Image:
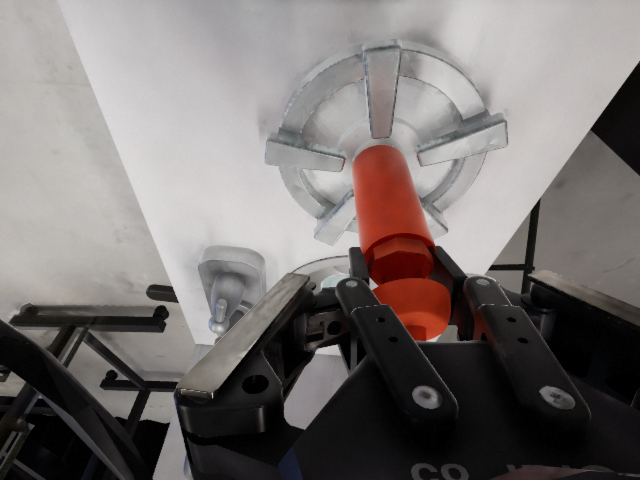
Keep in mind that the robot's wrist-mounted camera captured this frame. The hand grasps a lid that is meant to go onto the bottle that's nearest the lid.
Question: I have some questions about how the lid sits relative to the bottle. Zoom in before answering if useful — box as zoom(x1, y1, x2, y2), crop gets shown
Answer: zoom(350, 220, 500, 370)
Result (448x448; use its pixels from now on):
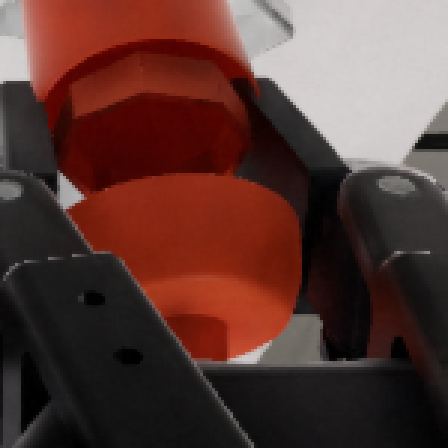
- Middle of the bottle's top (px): (152, 155)
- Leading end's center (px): (165, 242)
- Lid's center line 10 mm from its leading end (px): (176, 308)
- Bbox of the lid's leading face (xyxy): [39, 171, 298, 299]
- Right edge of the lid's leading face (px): (298, 227)
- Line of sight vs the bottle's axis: 52°
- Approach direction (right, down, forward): [0.05, -0.72, 0.69]
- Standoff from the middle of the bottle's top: 15.6 mm
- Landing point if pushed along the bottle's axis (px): (152, 154)
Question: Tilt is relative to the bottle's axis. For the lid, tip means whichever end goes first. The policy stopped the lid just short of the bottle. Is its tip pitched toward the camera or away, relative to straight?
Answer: Its tip is pitched toward the camera.
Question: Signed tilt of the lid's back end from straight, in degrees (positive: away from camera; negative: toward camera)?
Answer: +4°
